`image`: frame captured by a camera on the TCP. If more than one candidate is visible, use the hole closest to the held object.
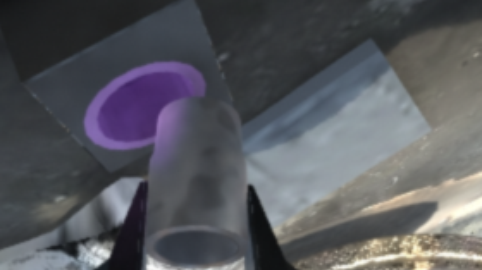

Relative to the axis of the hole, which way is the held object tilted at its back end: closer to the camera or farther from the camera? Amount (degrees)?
7.8 deg closer
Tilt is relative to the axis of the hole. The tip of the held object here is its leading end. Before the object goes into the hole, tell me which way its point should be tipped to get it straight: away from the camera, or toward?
Toward
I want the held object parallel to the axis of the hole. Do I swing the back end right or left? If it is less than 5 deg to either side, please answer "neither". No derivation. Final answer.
Right
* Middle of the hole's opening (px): (147, 108)
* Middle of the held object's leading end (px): (199, 122)
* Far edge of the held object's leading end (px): (207, 145)
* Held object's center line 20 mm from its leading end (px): (198, 181)
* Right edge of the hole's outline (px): (193, 85)
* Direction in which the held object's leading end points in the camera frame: [-0.01, -0.85, 0.52]
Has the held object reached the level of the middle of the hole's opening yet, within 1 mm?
No
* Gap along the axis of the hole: 13.0 mm
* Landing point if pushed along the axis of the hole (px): (181, 89)
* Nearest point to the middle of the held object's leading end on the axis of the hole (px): (163, 141)
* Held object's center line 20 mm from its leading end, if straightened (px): (229, 176)
